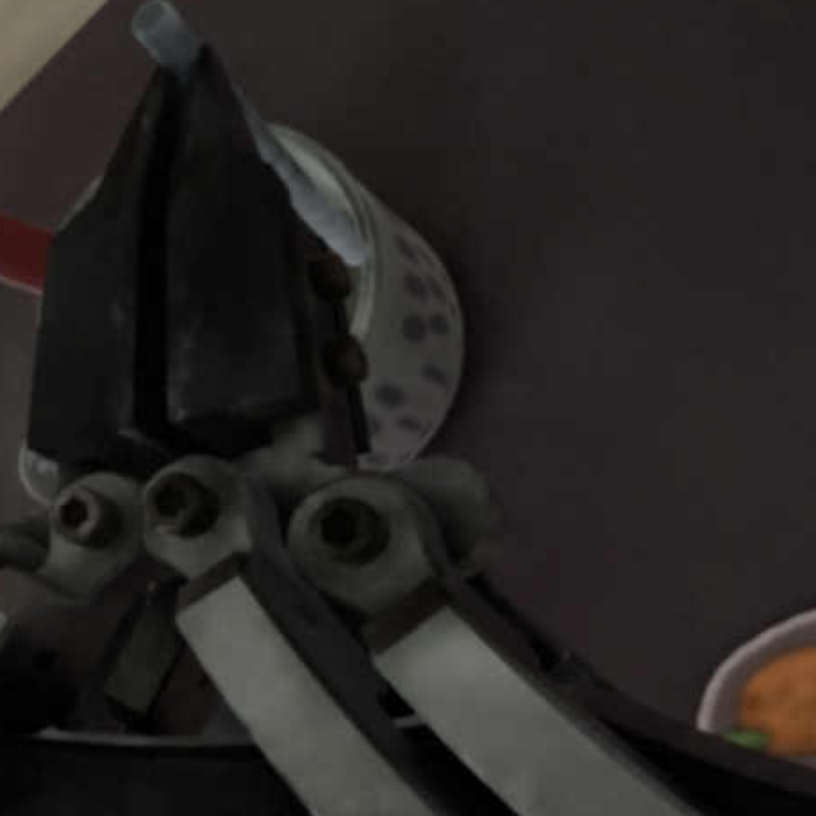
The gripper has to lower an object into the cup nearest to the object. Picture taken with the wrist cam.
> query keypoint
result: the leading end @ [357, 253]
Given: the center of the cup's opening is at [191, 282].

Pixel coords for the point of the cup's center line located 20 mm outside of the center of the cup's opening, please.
[151, 256]

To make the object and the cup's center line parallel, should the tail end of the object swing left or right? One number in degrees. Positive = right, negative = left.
1

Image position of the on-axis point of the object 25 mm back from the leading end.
[318, 211]

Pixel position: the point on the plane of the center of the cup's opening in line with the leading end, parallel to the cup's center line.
[365, 262]

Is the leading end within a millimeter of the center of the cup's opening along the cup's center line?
No

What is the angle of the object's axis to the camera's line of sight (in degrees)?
27

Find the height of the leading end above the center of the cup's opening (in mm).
6.5

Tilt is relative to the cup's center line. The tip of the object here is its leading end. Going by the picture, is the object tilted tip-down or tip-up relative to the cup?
tip-down

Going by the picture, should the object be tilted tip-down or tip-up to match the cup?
tip-up
